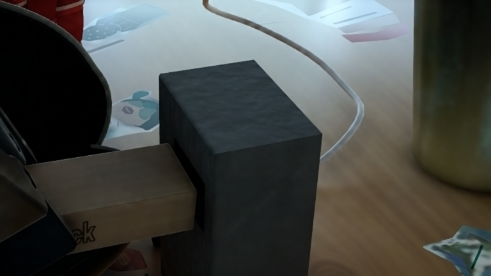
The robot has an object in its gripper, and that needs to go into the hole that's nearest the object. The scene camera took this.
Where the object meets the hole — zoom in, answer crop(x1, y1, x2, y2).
crop(20, 46, 250, 276)
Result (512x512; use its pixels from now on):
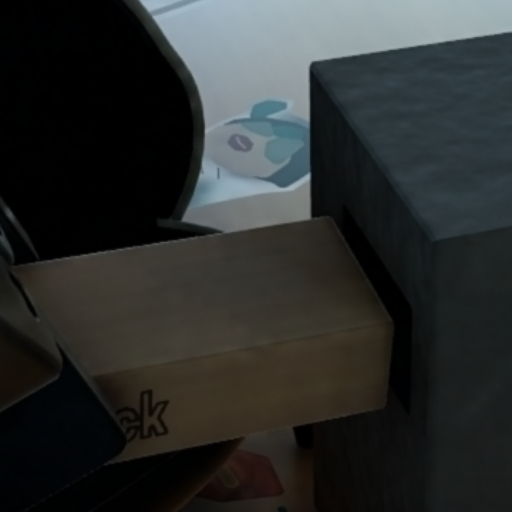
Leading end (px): (358, 309)
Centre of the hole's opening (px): (375, 307)
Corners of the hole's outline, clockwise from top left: (343, 201), (412, 308), (409, 417), (343, 306)
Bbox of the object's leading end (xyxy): [324, 213, 396, 409]
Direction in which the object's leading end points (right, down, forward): [0.91, -0.15, 0.39]
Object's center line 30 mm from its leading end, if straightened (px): (139, 353)
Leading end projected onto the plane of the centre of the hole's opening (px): (375, 306)

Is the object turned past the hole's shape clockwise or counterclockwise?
clockwise

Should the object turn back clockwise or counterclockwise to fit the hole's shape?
counterclockwise

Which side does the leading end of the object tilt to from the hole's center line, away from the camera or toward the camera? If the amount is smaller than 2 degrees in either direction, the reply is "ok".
Away

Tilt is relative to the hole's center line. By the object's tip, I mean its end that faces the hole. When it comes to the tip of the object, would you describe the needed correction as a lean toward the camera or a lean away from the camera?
Toward
